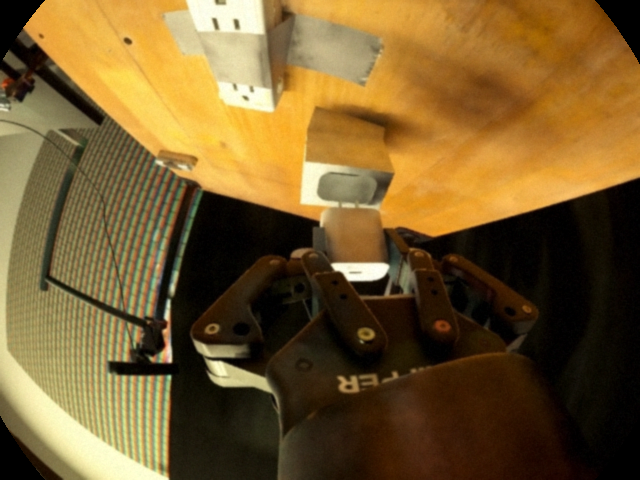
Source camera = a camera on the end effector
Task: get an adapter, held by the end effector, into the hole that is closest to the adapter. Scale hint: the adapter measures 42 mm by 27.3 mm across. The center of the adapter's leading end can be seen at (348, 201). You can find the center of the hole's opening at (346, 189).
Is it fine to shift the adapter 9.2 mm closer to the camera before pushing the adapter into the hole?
No. Tilt the adapter's back end 5.2 degrees closer to the camera, pivoting on its leading end. Roll it 4.2 degrees clockwise, as seen from its back end. Then make that move, and guide it straight in.
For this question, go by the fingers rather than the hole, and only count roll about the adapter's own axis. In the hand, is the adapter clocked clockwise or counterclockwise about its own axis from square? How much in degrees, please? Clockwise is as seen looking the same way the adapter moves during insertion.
1.2 degrees clockwise
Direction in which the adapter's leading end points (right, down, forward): [-0.02, -0.85, 0.52]
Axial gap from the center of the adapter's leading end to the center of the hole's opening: 4.1 mm
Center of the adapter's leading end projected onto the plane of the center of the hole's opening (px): (347, 197)
